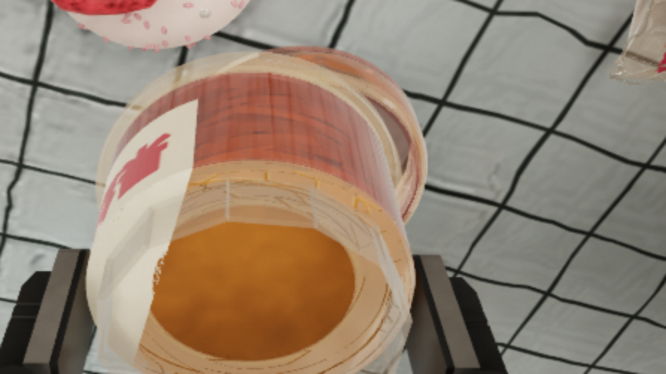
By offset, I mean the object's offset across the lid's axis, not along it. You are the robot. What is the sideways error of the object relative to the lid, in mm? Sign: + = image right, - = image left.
-15 mm
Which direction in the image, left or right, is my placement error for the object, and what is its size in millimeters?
Left, 15 mm
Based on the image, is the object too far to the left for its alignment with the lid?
Yes
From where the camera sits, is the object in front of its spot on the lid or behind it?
in front
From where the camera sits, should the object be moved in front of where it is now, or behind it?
behind
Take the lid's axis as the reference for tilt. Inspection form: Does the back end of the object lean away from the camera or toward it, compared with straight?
The back end leans 3° toward the camera.
